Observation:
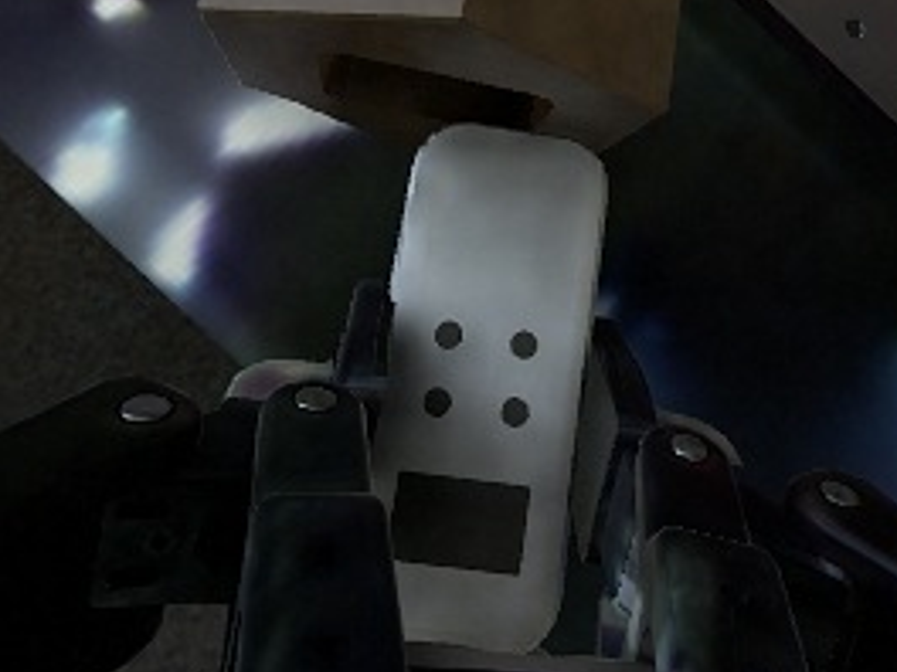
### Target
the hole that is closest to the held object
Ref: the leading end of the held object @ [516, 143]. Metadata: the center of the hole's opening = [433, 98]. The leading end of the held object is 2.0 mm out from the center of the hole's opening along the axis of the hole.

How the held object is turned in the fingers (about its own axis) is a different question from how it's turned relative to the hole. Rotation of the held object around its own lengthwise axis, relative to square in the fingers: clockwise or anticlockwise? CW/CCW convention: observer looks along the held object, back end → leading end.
anticlockwise
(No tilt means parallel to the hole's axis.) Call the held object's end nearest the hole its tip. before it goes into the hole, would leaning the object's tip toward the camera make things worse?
no
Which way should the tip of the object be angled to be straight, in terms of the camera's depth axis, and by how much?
Toward the camera, 2°
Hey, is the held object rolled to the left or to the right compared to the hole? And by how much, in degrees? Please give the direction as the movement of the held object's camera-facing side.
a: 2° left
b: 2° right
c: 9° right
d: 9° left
d
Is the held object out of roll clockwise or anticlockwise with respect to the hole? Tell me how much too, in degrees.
anticlockwise, 9°
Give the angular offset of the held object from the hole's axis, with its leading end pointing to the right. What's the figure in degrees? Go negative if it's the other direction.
-1
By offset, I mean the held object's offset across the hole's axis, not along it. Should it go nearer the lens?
Yes
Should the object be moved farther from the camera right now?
No
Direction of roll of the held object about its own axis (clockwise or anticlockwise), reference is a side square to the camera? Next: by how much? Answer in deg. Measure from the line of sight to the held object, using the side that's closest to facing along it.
0°
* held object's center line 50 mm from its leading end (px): [473, 427]
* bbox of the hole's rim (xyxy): [314, 47, 561, 137]
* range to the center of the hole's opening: 13.8 cm
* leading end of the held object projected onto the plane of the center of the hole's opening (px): [518, 132]
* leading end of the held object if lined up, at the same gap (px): [431, 109]
